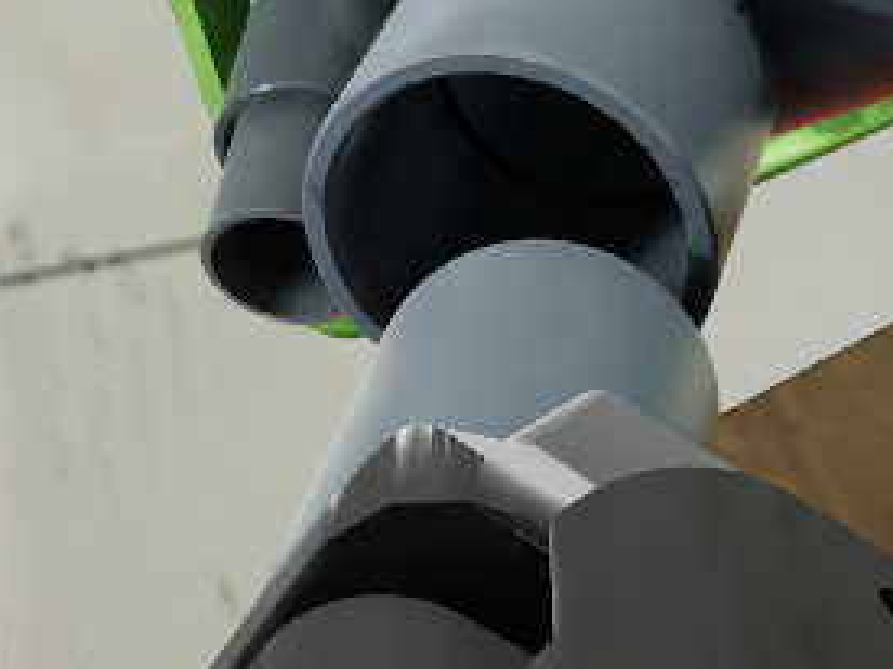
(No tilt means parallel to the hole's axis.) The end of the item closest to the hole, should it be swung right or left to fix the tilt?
It should be swung right.
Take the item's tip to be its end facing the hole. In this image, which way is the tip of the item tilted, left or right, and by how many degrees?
Left, 2 degrees
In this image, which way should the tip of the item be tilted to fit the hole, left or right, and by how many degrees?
Right, 2 degrees
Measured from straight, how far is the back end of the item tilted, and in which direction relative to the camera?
17°, toward the camera
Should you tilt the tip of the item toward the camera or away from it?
toward
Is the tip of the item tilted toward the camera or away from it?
away
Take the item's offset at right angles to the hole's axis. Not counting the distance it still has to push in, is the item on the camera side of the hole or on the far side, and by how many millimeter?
On the far side, 9 mm.
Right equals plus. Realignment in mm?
-9 mm
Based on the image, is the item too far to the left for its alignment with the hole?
No
